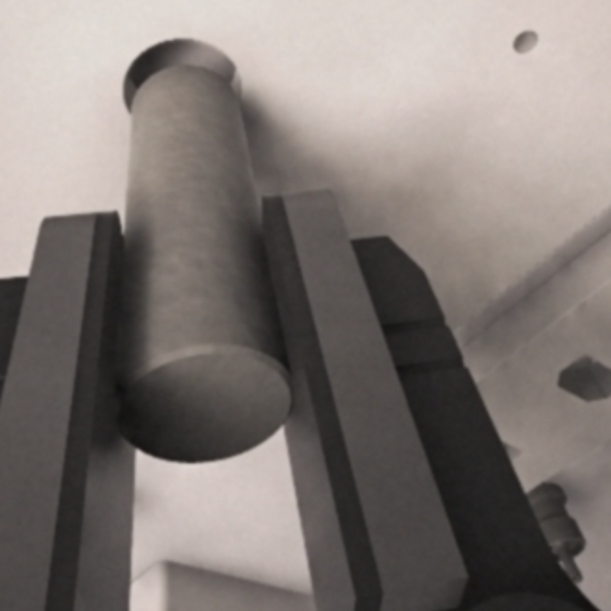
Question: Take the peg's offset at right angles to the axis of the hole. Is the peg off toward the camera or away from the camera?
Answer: away from the camera
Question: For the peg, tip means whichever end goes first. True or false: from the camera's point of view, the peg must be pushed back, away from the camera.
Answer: False
